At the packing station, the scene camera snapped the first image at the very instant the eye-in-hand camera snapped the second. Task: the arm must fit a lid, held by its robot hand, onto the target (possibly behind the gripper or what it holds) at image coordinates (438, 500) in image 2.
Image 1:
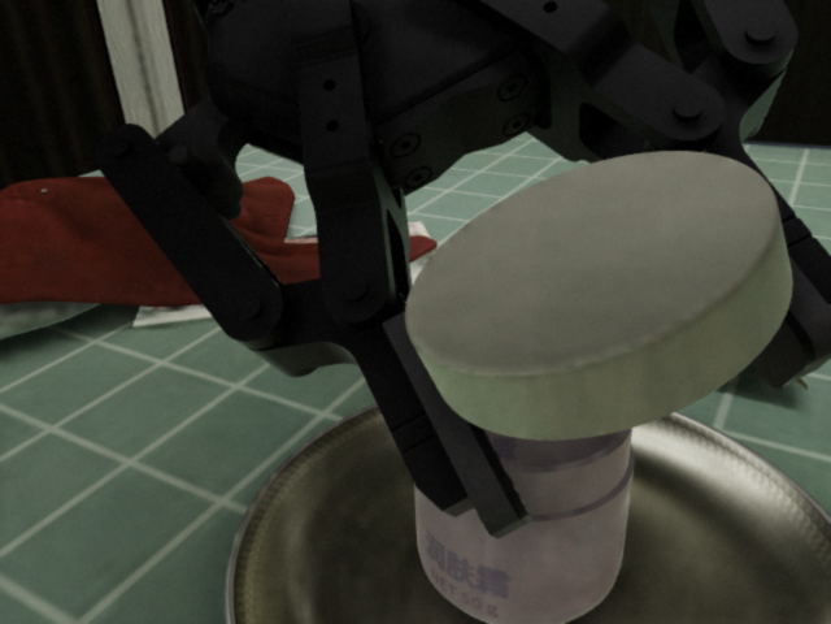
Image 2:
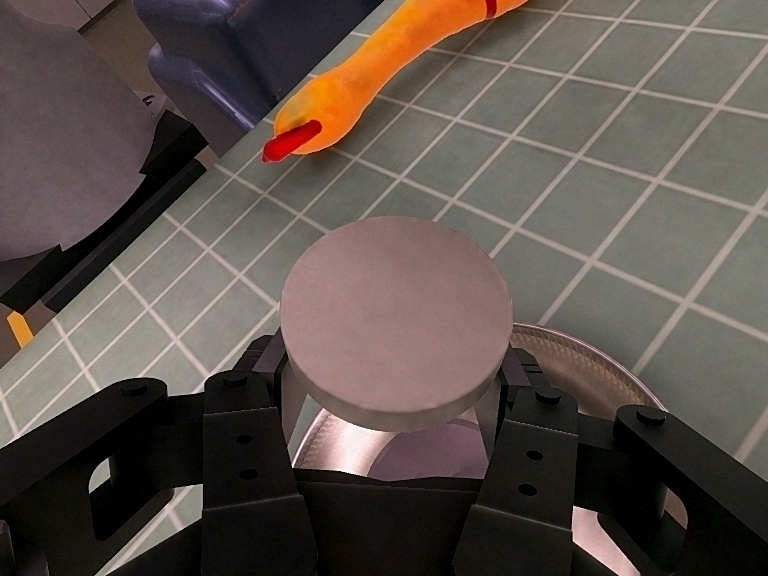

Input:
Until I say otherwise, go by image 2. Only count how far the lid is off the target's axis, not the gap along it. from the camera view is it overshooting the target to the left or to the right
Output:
to the right

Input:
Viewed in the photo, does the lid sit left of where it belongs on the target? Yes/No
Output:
No

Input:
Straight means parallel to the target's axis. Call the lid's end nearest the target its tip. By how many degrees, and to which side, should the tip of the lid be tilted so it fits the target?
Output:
23° to the right

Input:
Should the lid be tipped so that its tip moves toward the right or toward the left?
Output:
Its tip should move toward the right.

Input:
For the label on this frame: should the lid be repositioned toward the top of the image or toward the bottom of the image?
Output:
Bottom

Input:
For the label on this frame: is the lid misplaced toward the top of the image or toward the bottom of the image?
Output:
Top
